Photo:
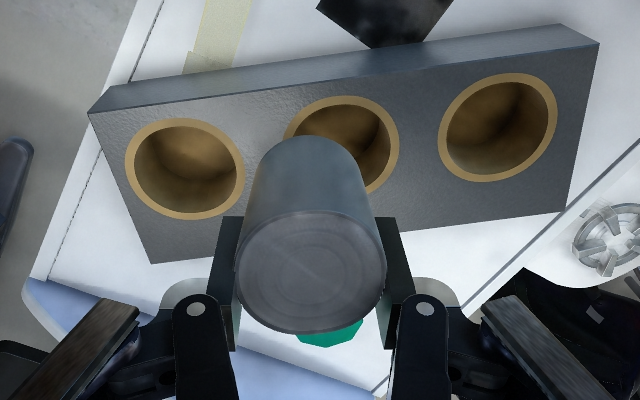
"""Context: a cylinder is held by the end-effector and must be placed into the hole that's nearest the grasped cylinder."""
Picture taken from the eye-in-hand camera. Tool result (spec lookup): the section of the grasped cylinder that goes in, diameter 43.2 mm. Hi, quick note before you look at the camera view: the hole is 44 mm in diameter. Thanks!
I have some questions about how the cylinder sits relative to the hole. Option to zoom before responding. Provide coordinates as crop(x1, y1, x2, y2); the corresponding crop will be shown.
crop(130, 20, 480, 370)
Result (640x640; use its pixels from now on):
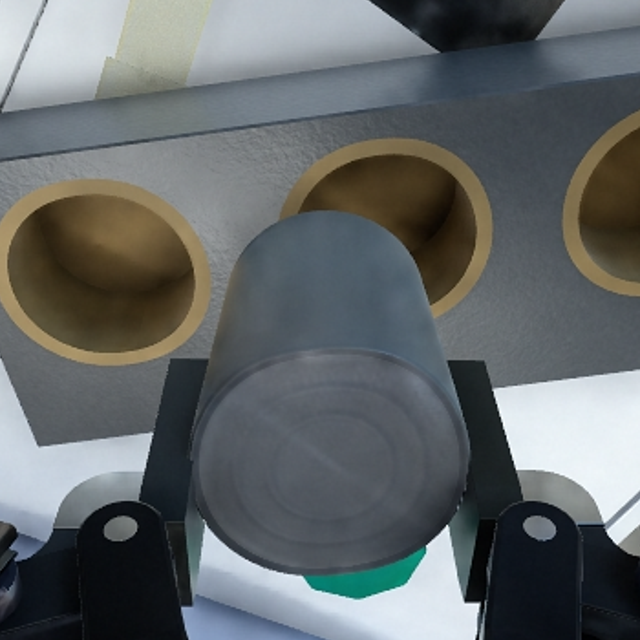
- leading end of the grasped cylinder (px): [325, 302]
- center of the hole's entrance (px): [384, 240]
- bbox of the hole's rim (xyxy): [292, 154, 476, 318]
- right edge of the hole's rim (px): [477, 228]
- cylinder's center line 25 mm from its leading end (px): [327, 357]
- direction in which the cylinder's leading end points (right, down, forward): [-0.03, -0.45, 0.89]
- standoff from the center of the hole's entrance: 22.7 mm
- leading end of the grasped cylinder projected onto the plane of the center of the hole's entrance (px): [322, 253]
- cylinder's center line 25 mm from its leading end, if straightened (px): [330, 371]
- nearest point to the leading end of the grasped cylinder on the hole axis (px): [394, 289]

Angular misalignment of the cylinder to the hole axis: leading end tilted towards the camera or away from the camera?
away

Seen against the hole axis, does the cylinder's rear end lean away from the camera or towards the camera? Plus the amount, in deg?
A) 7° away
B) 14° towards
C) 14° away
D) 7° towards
D

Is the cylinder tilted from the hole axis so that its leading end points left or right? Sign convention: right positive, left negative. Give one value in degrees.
0

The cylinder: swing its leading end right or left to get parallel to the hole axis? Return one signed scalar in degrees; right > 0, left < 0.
0
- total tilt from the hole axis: 7°
